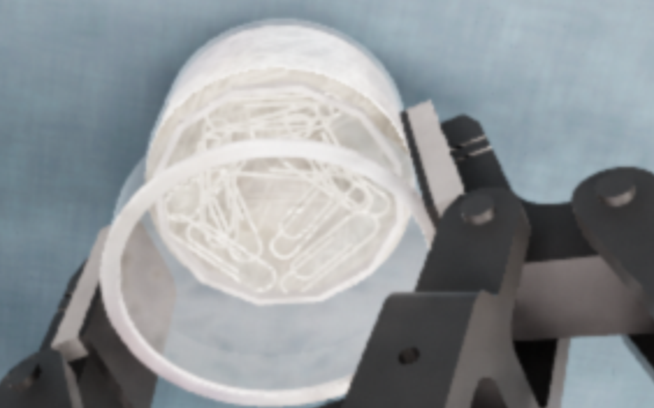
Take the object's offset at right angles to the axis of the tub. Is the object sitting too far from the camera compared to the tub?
No
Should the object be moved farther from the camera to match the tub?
Yes
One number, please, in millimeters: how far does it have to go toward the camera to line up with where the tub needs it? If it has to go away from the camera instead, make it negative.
-3.3 mm
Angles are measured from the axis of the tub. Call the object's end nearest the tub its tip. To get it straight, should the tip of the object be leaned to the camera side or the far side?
Lean it 6° to the far side.
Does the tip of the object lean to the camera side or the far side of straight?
It leans to the camera side, by 6°.
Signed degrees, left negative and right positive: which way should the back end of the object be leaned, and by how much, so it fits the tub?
-4°
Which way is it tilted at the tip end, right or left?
left
